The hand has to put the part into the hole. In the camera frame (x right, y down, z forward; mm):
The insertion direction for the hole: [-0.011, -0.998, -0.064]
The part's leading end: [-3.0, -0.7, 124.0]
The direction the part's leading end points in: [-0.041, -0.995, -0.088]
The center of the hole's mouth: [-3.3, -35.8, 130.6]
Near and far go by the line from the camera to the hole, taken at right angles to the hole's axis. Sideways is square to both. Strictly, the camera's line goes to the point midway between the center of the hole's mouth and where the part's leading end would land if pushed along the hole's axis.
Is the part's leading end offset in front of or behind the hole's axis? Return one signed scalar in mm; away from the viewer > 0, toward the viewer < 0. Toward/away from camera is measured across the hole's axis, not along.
-8.8

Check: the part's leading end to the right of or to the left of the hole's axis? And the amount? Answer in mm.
Left, 0.2 mm

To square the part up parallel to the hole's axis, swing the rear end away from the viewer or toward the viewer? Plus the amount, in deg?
Toward, 1°

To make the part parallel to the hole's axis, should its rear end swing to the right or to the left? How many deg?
Left, 2°
